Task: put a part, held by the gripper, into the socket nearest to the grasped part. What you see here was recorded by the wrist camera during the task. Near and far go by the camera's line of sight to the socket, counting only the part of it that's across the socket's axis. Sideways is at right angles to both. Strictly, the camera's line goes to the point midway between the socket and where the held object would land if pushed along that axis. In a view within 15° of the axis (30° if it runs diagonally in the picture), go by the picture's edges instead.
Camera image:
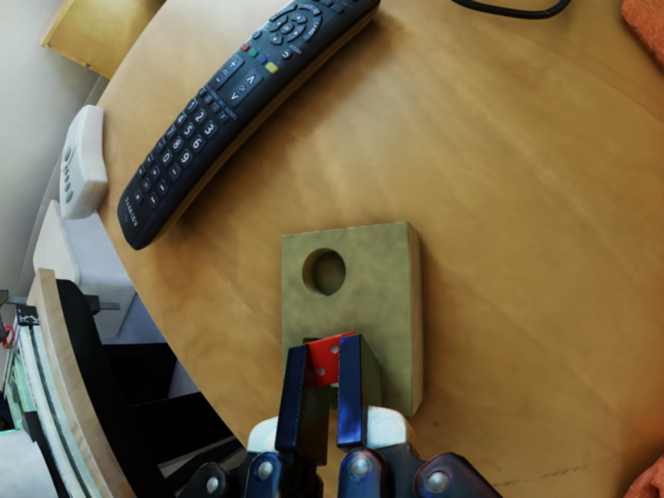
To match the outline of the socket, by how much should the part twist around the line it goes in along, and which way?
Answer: Clockwise, 15°.
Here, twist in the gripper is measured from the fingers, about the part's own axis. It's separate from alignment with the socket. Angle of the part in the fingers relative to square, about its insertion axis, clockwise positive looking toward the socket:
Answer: -3°
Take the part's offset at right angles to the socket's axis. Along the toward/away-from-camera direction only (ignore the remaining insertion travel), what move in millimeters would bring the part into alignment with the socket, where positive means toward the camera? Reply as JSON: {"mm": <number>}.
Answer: {"mm": -9.2}
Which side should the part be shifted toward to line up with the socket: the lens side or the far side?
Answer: the far side
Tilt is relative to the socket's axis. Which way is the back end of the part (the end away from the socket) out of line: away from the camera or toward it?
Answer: Toward it
